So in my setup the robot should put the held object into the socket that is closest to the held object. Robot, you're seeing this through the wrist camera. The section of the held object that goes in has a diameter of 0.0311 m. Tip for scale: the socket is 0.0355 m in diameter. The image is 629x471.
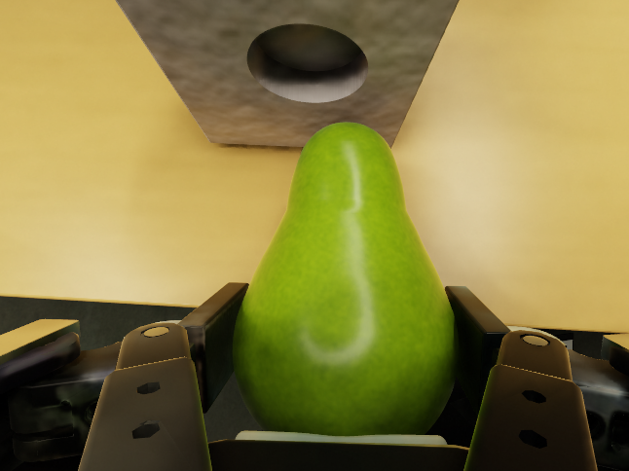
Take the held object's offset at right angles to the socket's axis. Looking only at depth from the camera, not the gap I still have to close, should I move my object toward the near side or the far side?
Toward the near side.
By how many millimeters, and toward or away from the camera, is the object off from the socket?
9 mm away from the camera.
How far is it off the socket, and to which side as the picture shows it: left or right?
12 mm to the right
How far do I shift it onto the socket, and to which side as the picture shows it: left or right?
12 mm to the left
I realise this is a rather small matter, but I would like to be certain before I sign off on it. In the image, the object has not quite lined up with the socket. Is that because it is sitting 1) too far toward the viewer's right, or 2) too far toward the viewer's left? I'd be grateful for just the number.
1
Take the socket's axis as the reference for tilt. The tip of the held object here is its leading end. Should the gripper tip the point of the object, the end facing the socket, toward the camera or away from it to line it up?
Away from it
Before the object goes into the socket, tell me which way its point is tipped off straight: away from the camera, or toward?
Toward
